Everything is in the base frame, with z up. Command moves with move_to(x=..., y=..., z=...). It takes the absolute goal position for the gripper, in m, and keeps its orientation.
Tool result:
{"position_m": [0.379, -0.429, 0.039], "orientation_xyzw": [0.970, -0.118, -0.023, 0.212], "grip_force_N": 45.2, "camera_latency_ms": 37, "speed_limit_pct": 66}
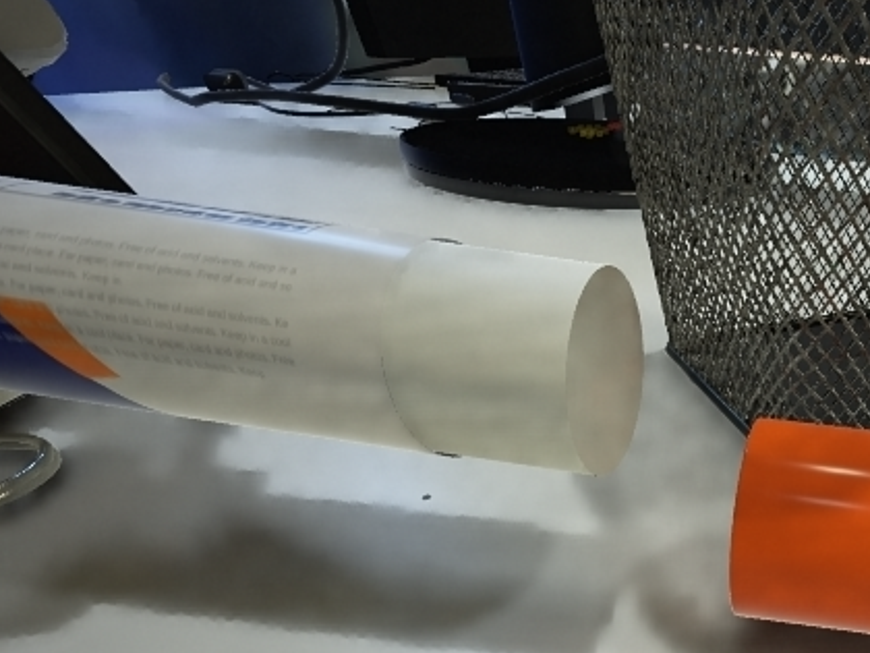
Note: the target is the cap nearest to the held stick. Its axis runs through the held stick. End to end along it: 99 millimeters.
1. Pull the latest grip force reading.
45.2 N
